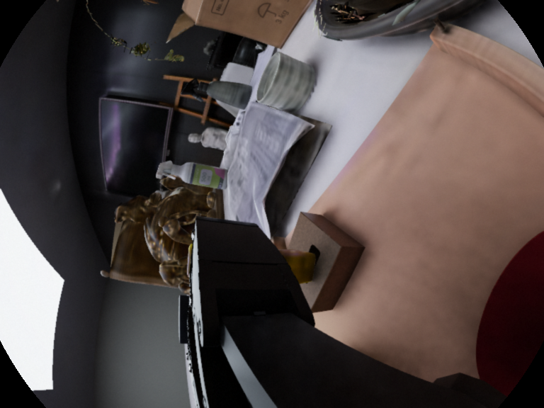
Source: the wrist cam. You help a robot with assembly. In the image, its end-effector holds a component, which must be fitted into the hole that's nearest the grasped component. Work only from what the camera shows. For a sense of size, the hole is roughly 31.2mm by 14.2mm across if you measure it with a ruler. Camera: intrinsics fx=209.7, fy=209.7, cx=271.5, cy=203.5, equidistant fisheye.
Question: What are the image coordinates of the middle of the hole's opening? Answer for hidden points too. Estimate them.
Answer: [309, 264]
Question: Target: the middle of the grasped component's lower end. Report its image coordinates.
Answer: [312, 267]
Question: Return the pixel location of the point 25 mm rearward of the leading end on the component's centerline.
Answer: [282, 267]
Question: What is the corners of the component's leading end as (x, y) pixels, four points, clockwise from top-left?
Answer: [311, 252], [317, 254], [313, 282], [307, 279]
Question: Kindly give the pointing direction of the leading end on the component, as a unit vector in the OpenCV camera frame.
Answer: [0.93, 0.13, 0.35]
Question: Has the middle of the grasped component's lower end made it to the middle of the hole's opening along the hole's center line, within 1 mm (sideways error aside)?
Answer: Yes
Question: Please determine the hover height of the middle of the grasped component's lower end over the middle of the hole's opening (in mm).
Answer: 0.8
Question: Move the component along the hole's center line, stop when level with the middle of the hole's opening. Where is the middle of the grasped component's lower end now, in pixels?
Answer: [312, 267]
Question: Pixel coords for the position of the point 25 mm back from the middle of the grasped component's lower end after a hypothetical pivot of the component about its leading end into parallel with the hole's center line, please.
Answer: [283, 267]
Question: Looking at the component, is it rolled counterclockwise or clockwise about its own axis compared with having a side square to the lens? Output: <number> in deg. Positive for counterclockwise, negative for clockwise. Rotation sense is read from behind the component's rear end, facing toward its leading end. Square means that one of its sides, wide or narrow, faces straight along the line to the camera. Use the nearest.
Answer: -13
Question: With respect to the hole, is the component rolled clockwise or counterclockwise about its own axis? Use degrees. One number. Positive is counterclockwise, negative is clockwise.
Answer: 22
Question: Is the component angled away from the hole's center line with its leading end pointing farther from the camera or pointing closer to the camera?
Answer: Closer
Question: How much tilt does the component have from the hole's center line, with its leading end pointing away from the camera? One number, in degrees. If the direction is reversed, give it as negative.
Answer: -3
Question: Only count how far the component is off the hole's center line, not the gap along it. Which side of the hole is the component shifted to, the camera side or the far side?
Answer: The camera side, 4.7 mm.
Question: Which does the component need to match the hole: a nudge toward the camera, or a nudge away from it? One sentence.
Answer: It needs a nudge away from the camera.
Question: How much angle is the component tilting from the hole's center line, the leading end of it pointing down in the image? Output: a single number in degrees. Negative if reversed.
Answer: 0
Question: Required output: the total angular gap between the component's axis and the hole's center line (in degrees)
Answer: 3
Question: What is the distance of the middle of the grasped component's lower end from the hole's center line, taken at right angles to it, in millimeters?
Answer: 5.2
